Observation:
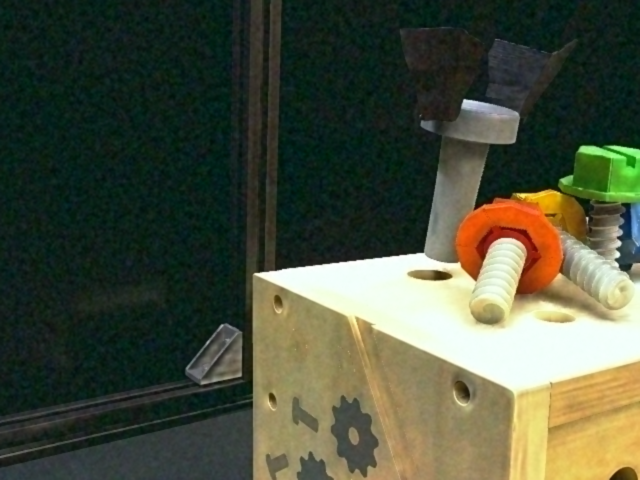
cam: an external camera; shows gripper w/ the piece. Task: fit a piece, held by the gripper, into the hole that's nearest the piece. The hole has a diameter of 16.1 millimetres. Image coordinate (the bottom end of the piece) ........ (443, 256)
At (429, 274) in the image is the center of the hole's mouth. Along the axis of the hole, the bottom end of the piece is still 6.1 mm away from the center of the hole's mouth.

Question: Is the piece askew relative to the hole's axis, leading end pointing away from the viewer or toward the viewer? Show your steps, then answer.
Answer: If it were straight, the piece would be seen about 78° from end-on
It's seen about 73° from end-on
Its rear end leans 78 - 73 = 5° toward the viewer, so its leading end points away from the viewer
So: away
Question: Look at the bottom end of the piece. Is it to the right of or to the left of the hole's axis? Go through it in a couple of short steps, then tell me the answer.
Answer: Leading end at (443, 256), hole at (429, 274)
Gap along the axis ≈ 6.1 mm
Pushed straight in, it lands at (442, 273)
Its miss has a component of 12.2 px to the right
Scale that way ≈ 2.81 px/mm
Offset = 12.2 / 2.81 = 4.3 mm
So: right
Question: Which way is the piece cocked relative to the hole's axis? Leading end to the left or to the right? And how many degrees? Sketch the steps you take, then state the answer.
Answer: Leading end at (443, 256)
50 mm back along its center line: (470, 119)
If it were straight, that would be at (452, 116)
The difference has a component of 17.6 px to the right
At about 2.93 px/mm, that's 17.6 / 2.93 = 6.0 mm
Its rear end leans asin(6.0 / 50) = 7° that way, so its leading end points to the left
So: left, 7°
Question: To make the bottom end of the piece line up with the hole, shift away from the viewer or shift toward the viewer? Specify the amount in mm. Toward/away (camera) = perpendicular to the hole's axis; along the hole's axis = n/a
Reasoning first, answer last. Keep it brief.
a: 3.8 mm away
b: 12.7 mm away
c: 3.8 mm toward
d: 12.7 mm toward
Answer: Leading end at (443, 256), hole at (429, 274)
Gap along the axis ≈ 6.1 mm
Pushed straight in, it lands at (442, 273)
Its miss has a component of 2.5 px away from the viewer
Scale that way ≈ 0.65 px/mm
Offset = 2.5 / 0.65 = 3.8 mm
So: c
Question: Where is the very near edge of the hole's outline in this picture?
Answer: (429, 280)
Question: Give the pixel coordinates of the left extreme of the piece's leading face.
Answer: (423, 253)
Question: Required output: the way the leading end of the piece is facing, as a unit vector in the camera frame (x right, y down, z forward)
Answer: [-0.14, 0.95, 0.29]
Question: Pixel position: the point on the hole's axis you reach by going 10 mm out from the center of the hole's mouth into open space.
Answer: (431, 247)
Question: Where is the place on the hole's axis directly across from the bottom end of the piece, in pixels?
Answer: (430, 258)
